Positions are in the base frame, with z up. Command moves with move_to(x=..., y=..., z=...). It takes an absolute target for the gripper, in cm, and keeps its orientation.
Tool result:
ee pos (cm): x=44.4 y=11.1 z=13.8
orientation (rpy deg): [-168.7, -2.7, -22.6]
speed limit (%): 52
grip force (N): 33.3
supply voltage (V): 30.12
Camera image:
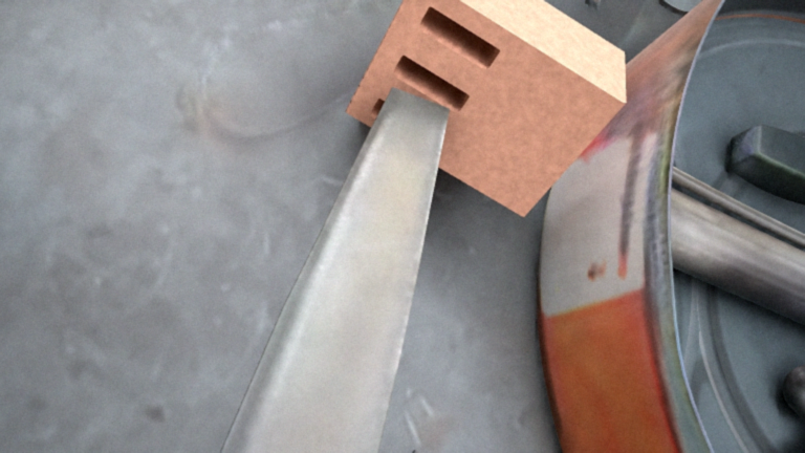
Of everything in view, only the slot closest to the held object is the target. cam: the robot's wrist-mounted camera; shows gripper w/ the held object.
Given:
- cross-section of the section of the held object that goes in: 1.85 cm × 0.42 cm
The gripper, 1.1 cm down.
move_to(x=44.4, y=11.1, z=12.7)

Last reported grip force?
33.3 N
